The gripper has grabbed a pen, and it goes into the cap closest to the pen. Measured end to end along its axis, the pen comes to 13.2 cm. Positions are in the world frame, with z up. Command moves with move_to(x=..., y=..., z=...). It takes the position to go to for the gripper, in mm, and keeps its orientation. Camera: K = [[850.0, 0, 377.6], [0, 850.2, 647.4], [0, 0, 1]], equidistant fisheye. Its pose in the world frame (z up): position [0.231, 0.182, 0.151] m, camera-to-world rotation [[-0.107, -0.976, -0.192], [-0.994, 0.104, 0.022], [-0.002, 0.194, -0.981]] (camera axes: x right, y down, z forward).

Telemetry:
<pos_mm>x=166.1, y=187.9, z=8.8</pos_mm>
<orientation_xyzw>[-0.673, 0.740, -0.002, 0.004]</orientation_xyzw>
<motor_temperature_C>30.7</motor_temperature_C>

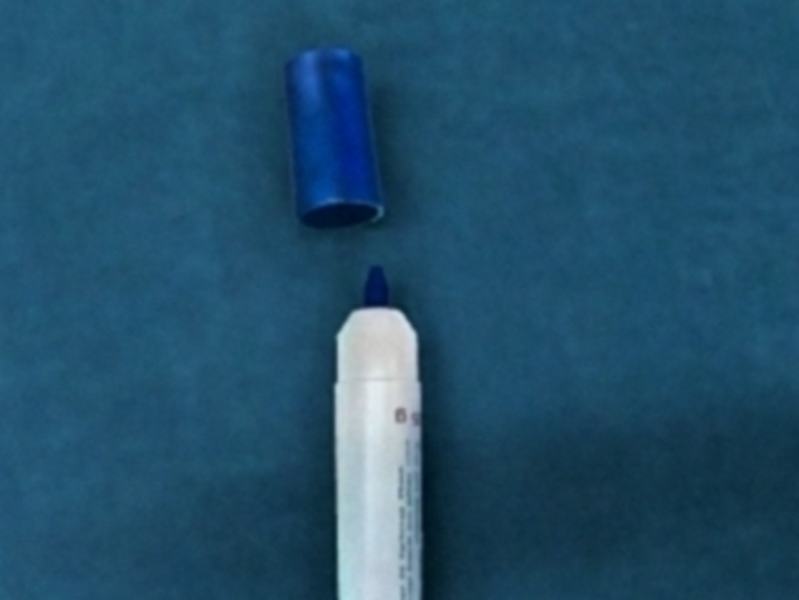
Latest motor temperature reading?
30.7 C
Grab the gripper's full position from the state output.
x=166.1, y=187.9, z=8.8
